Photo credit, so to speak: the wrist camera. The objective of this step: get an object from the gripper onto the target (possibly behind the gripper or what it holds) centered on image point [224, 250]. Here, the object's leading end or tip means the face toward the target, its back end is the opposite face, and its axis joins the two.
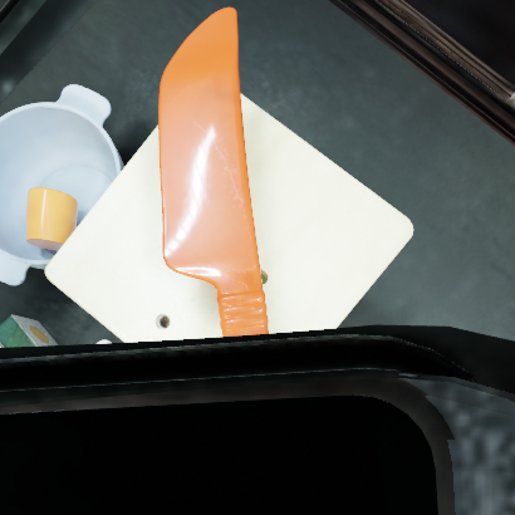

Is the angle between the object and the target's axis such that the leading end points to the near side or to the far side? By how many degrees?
far side, 4 degrees

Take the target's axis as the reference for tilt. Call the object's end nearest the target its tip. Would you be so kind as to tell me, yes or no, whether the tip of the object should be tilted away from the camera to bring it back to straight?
No

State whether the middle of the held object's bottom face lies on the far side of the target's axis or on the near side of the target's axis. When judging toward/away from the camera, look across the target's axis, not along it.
near side

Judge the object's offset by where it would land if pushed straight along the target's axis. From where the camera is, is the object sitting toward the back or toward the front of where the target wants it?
front

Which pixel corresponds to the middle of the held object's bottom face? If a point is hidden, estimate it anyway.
(237,245)

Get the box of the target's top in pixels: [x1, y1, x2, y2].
[38, 64, 421, 443]

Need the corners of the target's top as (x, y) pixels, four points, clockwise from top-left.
(204,64), (421,225), (245,443), (38,273)

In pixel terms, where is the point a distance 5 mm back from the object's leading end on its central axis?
(236,241)

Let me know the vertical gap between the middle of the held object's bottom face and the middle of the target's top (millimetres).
36.2 mm

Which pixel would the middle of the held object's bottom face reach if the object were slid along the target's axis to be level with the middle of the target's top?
(240,267)
